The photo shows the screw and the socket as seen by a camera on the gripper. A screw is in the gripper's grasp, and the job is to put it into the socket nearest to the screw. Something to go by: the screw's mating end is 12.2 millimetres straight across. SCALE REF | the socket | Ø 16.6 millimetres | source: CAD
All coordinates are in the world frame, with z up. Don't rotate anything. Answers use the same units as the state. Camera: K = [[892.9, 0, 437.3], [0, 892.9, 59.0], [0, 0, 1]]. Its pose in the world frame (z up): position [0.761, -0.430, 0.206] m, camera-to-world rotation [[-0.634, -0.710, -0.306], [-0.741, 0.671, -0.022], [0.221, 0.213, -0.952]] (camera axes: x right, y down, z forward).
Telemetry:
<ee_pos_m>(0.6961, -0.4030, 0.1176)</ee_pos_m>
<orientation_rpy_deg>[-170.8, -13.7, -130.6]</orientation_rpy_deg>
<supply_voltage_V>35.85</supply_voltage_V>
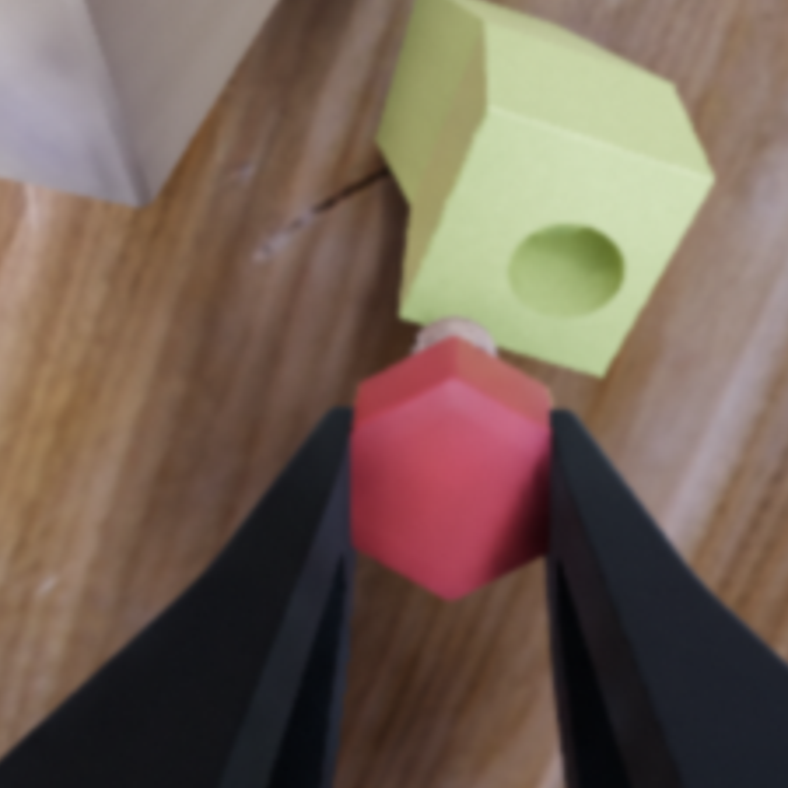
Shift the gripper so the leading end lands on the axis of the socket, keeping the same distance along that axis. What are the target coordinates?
(0.6949, -0.4213, 0.1240)
